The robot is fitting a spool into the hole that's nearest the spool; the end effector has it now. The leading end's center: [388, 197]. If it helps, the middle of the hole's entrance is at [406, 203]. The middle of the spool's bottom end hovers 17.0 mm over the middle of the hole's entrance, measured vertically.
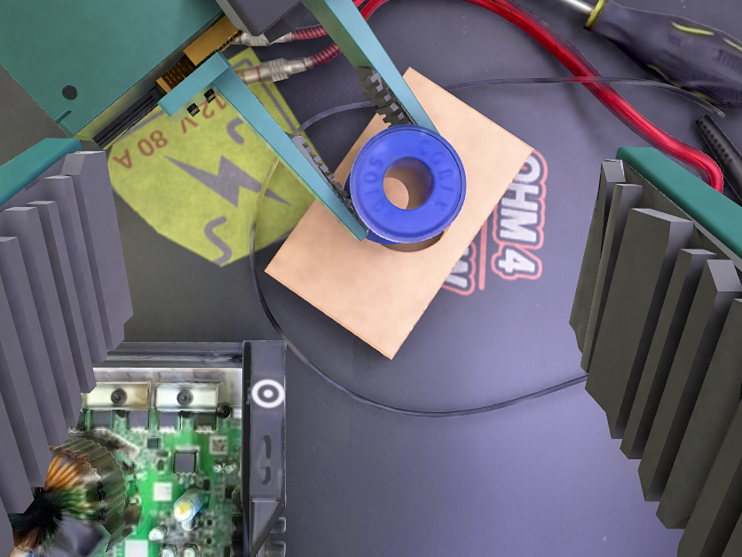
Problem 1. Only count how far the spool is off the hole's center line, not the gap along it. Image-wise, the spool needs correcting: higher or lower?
Higher
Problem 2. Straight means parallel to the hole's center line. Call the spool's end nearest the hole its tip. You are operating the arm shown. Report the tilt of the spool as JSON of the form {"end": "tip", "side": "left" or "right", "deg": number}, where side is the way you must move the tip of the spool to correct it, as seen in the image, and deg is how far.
{"end": "tip", "side": "right", "deg": 4}
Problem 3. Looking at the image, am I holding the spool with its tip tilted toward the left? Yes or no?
Yes
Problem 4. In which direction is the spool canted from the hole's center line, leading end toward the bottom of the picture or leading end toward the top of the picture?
up
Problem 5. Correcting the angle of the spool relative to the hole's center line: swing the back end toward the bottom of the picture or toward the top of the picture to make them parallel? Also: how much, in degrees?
8° up
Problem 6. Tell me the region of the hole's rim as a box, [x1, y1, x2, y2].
[359, 156, 455, 251]
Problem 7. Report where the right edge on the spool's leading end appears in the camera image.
[435, 197]
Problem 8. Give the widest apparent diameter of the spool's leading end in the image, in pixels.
94
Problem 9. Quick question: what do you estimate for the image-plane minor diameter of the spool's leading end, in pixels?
92
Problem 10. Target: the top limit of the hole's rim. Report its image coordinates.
[406, 156]
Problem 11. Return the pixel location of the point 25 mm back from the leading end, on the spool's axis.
[397, 192]
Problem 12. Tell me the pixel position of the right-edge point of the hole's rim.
[455, 203]
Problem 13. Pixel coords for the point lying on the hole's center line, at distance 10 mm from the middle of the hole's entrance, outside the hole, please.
[408, 199]
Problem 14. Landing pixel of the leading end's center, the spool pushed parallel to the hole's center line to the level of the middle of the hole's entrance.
[386, 205]
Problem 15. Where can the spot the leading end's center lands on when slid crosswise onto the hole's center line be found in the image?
[410, 195]
